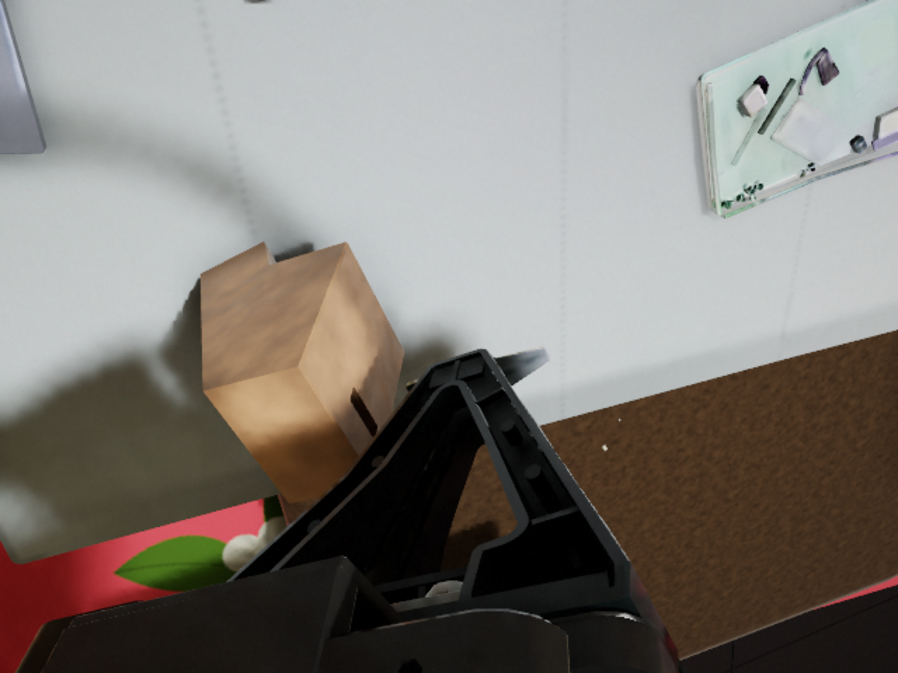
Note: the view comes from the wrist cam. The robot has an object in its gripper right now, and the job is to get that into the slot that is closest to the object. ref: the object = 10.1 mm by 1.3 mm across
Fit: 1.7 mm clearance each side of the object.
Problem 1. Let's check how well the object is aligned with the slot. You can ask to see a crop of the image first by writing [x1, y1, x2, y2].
[290, 260, 570, 540]
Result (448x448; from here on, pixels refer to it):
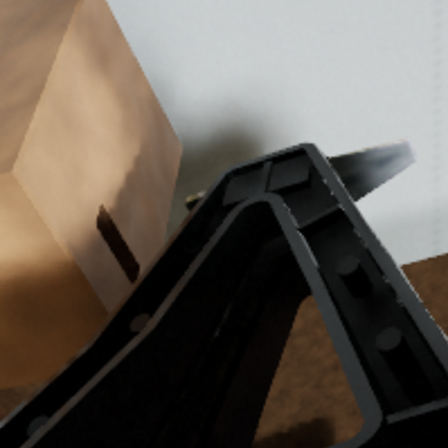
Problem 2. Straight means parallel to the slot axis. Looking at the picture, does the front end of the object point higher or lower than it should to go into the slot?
lower
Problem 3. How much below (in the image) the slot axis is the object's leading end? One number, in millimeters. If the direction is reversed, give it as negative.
-0.5
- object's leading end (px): (199, 224)
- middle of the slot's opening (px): (118, 246)
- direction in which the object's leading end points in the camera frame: [-0.91, 0.32, 0.27]
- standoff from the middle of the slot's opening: 13.4 mm
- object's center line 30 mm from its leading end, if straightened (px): (408, 177)
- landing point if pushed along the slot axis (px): (113, 244)
